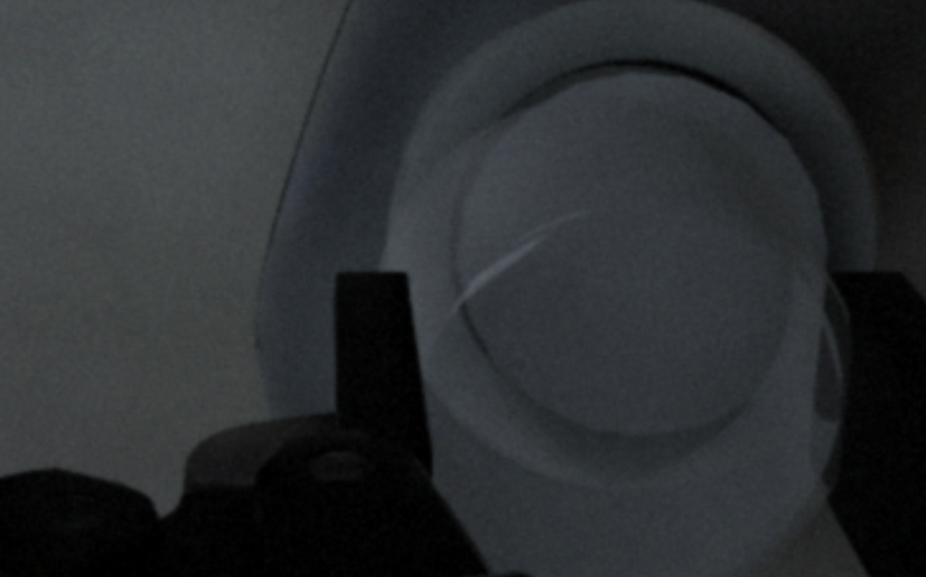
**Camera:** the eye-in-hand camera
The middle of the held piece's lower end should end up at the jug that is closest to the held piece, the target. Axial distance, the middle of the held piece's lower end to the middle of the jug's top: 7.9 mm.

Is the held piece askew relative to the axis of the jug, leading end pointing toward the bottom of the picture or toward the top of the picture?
up
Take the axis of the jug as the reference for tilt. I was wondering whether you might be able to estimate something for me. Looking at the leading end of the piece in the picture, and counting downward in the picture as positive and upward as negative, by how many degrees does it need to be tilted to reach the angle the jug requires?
+16°
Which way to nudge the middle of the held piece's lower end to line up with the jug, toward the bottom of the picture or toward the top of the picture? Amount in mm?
4.3 mm up
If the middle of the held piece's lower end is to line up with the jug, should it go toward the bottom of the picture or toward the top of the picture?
up
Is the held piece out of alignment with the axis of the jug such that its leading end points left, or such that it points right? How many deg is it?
6° left
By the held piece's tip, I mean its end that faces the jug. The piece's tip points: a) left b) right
a
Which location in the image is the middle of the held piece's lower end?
(587, 302)
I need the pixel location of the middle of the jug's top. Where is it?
(641, 255)
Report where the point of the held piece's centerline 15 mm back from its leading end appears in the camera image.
(610, 364)
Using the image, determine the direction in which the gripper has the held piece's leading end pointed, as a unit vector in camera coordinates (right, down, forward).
[-0.02, -0.34, 0.94]
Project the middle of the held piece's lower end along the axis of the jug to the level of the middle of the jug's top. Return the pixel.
(584, 293)
